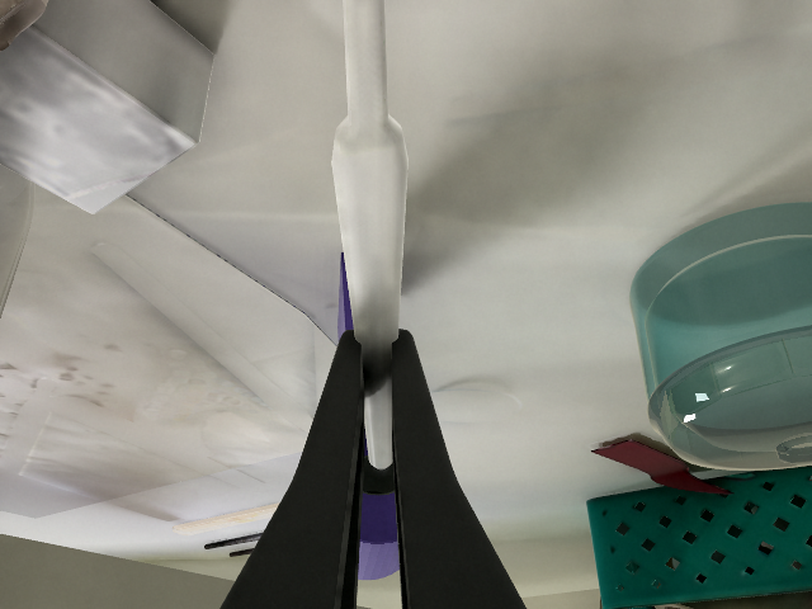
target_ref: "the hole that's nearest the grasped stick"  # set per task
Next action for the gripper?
Swing the grasped stick's tail end 6.5° right and 6.0° toward the camera, pivoting on its leading end. Shift the grasped stick 1.7 mm away from the camera. Then push it straight in.

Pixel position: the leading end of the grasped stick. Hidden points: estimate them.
(381, 464)

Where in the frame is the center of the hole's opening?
(378, 474)

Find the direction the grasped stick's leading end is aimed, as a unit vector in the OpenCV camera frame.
[-0.01, 0.62, 0.79]

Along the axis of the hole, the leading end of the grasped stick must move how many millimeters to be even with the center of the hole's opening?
12.6 mm

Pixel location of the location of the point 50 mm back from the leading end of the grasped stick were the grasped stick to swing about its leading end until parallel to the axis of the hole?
(403, 369)

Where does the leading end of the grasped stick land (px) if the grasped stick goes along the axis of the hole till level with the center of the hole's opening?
(377, 481)
